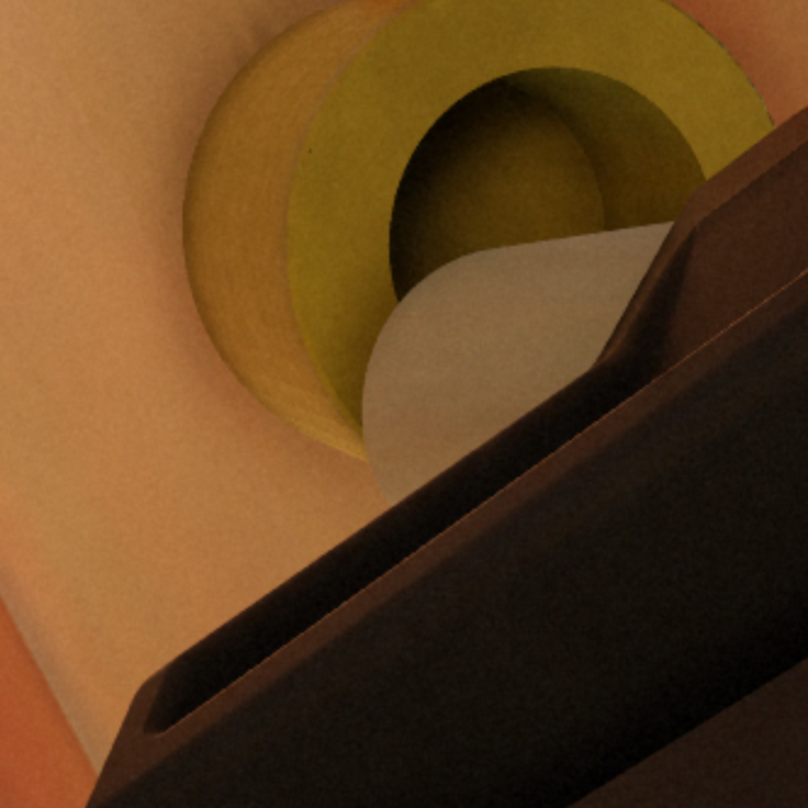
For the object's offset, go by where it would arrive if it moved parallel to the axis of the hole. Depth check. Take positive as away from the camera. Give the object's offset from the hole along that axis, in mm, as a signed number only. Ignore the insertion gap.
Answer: -2.6

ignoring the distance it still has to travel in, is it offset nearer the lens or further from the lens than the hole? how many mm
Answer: nearer the lens, 2.6 mm

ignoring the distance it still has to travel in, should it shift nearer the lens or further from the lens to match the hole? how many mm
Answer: further from the lens, 2.6 mm

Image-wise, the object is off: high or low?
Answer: Low

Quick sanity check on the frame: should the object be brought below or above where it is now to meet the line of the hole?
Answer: Above

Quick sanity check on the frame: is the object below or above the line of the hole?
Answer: Below

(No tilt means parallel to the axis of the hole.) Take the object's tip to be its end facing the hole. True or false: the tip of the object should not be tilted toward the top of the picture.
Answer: False

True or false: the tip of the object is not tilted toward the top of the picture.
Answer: True

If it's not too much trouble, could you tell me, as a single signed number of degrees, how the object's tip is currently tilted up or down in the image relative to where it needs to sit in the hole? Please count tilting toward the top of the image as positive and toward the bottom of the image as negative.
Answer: -6.7°

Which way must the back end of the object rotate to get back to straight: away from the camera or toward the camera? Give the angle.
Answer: Toward the camera, 2.4°
